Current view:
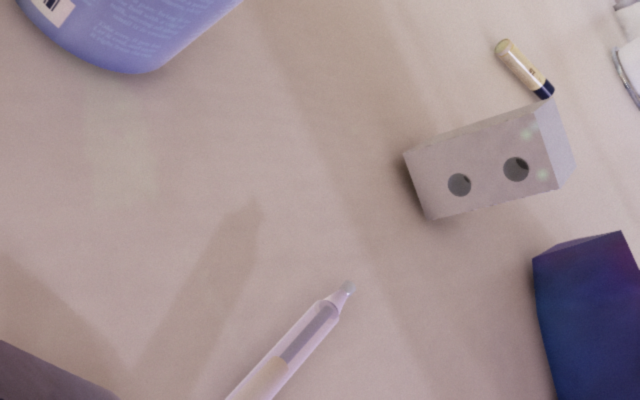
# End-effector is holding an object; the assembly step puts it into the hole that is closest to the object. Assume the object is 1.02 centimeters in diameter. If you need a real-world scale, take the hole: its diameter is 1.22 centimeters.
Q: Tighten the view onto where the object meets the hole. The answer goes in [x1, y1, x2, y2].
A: [320, 120, 600, 400]
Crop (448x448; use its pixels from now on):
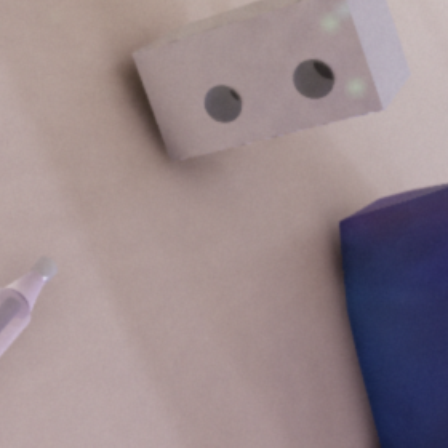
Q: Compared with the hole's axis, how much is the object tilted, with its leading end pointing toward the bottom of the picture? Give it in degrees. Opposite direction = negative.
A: -12
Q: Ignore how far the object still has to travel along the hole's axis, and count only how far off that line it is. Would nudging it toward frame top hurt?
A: No
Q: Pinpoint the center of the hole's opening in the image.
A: (222, 104)
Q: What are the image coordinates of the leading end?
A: (47, 265)
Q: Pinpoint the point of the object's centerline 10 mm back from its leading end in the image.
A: (24, 291)
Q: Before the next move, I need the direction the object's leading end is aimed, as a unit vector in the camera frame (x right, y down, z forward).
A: [0.53, -0.46, 0.71]
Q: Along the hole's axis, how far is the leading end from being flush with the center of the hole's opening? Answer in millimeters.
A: 117.6 mm
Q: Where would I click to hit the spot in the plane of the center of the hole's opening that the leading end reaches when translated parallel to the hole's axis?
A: (220, 118)
